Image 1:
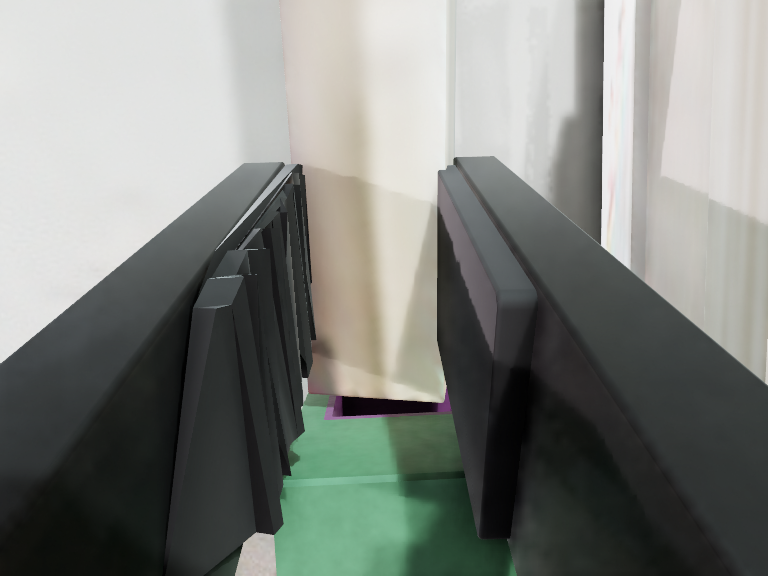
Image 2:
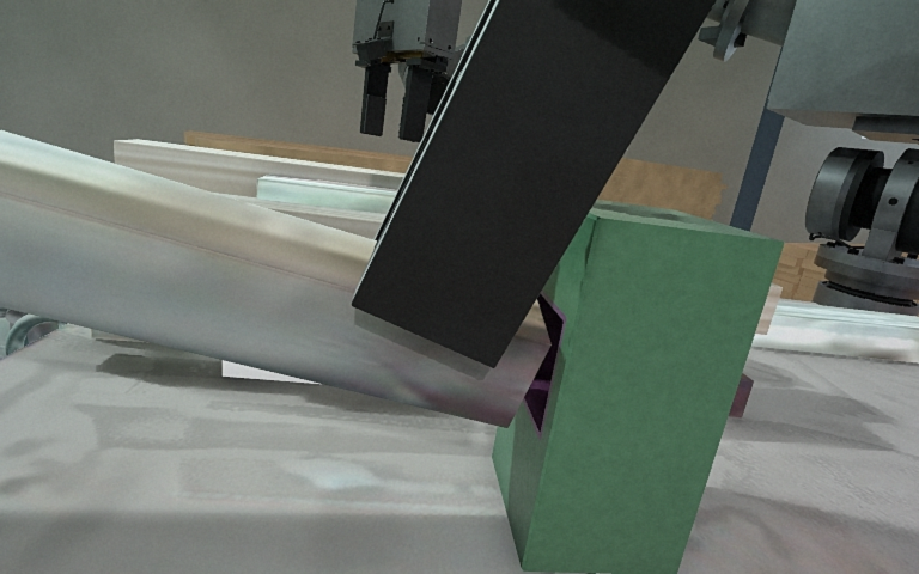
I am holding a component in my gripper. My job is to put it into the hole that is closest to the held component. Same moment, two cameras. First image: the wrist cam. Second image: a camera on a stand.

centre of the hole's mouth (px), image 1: (404, 389)
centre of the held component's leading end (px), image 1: (386, 369)
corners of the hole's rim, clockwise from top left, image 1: (340, 374), (459, 368), (487, 409), (331, 417)
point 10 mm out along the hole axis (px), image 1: (402, 339)
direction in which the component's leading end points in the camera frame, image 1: [0.03, 0.96, 0.28]
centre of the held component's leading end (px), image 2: (521, 354)
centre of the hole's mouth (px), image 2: (536, 353)
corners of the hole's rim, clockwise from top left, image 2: (532, 284), (563, 321), (540, 433), (515, 377)
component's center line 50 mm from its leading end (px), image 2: (305, 296)
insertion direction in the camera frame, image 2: [0.99, 0.10, 0.14]
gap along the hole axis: 4 mm
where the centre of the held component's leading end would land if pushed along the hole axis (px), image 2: (540, 356)
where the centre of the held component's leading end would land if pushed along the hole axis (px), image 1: (387, 391)
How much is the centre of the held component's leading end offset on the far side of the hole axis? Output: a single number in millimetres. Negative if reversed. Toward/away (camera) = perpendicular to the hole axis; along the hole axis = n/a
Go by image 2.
-3
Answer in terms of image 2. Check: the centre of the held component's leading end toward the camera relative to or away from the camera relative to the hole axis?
toward
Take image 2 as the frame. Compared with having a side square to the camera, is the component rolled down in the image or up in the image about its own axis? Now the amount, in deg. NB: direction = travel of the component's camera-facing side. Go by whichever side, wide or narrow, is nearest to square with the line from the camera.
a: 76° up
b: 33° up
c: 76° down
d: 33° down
d
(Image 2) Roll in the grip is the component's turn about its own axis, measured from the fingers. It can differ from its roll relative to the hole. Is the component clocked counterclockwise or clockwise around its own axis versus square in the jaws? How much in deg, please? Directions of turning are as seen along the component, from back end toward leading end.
clockwise, 11°
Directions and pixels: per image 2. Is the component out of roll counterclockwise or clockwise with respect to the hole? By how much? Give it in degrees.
clockwise, 13°
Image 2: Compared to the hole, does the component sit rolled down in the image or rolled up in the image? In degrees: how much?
down, 13°
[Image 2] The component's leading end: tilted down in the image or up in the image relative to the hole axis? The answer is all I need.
down
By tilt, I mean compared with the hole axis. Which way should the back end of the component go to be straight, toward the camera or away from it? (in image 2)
Away from the camera, by 4°.
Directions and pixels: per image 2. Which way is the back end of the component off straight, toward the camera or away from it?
Toward the camera, by 4°.
